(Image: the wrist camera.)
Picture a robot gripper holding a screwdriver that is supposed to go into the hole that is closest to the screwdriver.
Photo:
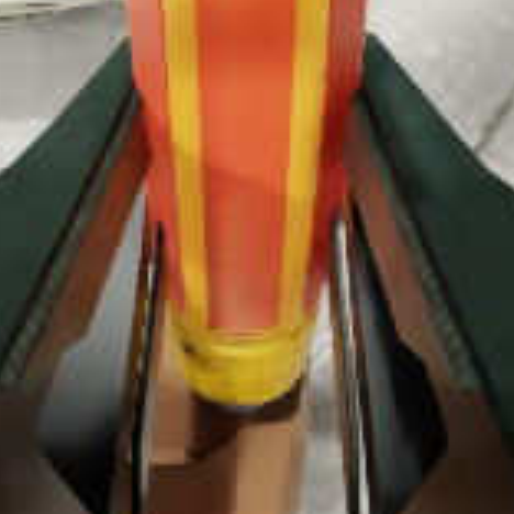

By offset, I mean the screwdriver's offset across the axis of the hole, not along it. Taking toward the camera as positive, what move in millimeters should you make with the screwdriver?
2.7 mm

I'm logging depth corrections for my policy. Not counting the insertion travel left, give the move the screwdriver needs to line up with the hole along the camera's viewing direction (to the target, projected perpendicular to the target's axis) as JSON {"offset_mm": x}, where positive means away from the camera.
{"offset_mm": -2.7}

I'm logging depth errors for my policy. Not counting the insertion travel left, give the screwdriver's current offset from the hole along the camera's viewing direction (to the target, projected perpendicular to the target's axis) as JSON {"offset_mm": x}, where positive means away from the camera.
{"offset_mm": 2.7}

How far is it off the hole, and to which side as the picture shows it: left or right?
13.0 mm to the right

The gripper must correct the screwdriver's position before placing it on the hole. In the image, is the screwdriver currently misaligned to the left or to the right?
To the right

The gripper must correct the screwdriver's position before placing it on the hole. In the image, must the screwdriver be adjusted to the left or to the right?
To the left

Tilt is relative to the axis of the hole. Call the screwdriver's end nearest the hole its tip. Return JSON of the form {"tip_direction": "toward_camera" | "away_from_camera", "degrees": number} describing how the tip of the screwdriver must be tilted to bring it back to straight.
{"tip_direction": "toward_camera", "degrees": 24}

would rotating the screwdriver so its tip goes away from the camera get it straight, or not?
no
